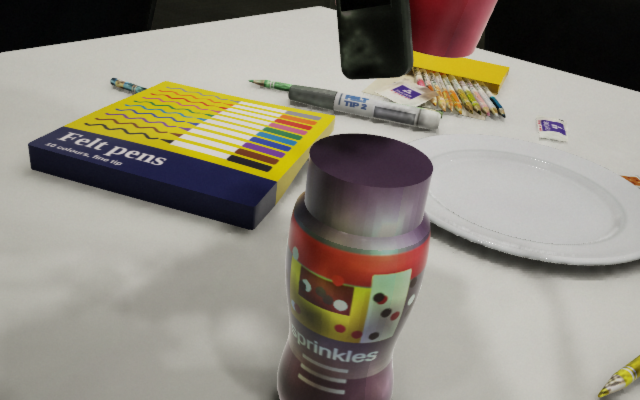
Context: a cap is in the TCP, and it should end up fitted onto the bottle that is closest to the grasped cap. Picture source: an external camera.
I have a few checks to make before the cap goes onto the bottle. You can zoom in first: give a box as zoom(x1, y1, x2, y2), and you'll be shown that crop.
zoom(190, 0, 480, 290)
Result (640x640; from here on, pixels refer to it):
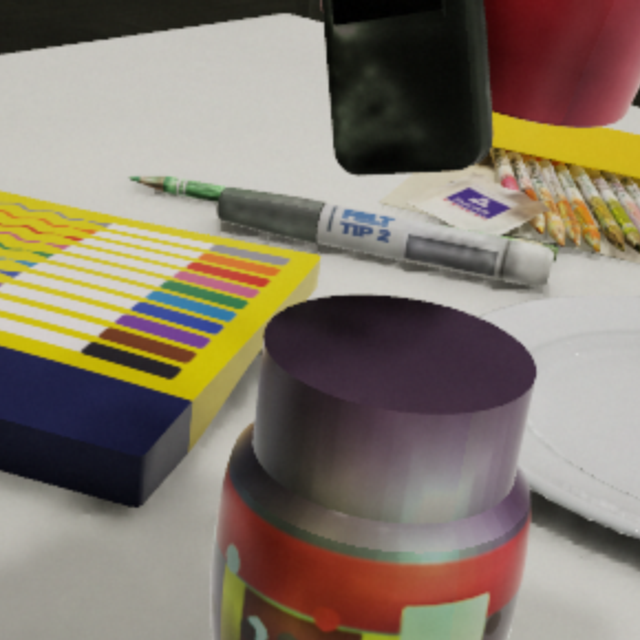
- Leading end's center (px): (473, 51)
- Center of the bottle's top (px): (400, 347)
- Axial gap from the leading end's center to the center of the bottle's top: 39.7 mm
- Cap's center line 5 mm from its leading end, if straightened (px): (479, 19)
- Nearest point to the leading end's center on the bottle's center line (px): (442, 87)
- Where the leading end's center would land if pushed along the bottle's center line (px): (433, 289)
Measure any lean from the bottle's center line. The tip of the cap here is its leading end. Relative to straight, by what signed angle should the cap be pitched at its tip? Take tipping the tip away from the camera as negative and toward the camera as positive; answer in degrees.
+4°
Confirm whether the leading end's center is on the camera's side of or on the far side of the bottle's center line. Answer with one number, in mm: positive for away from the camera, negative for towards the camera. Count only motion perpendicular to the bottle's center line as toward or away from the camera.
26.6
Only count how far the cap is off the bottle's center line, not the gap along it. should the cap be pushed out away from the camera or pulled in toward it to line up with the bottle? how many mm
pulled in toward the camera, 26.6 mm
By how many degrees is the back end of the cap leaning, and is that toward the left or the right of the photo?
11°, toward the right.
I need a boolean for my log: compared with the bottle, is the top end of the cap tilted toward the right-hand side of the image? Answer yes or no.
yes
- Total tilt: 12 degrees
